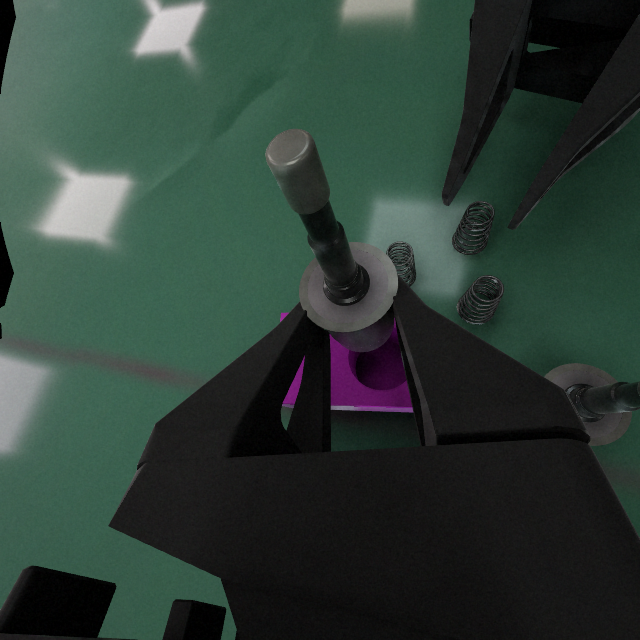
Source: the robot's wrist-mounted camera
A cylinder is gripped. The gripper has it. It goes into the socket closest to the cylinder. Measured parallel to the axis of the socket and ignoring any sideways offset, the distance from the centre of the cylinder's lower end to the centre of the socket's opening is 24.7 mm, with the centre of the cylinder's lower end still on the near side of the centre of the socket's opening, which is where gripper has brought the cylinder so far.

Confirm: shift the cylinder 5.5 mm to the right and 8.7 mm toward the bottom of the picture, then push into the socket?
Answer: No. Tilt the cylinder's tail end 3° to the right and 3° toward the bottom of the picture, pivoting on its leading end. Then make that move, and push it straight in.
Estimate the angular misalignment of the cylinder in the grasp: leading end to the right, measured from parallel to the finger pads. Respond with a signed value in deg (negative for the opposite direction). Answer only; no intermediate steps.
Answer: 0
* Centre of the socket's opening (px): (381, 356)
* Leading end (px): (362, 322)
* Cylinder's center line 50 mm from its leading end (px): (333, 253)
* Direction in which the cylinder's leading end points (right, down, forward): [0.26, 0.36, 0.89]
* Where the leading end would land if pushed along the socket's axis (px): (367, 338)
